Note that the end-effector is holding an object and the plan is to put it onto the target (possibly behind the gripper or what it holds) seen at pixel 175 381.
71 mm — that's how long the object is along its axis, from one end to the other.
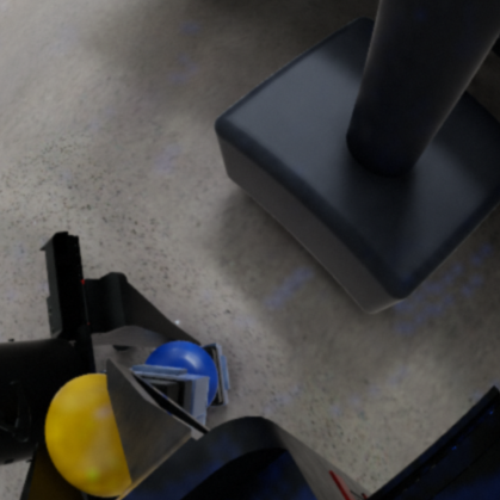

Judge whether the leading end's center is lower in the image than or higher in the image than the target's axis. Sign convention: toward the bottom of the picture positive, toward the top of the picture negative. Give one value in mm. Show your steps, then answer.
Leading end at [166, 410], target at [175, 381]
Gap along the axis ≈ 15.7 mm
Pushed straight on, it lands at [173, 407]
Its miss has a component of 25.6 px toward the bottom of the picture
Scale that way ≈ 1.99 px/mm
Offset = 25.6 / 1.99 = 12.9 mm
So: 12.9
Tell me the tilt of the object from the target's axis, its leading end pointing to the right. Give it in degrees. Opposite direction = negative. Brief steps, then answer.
Leading end at [166, 410]
50 mm back along its center line: [114, 430]
If it were straight, that would be at [130, 426]
The difference has a component of 16.7 px to the left
At about 2.69 px/mm, that's 16.7 / 2.69 = 6.2 mm
Its back end leans asin(6.2 / 50) = 7° that way, so its leading end points to the right
So: 7
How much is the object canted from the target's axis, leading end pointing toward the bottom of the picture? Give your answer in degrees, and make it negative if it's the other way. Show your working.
Leading end at [166, 410]
50 mm back along its center line: [114, 430]
If it were straight, that would be at [130, 426]
The difference has a component of 5.3 px toward the bottom of the picture
At about 2.83 px/mm, that's 5.3 / 2.83 = 1.9 mm
Its back end leans asin(1.9 / 50) = 2° that way, so its leading end points toward the top of the picture
So: -2
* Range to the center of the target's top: 20.0 cm
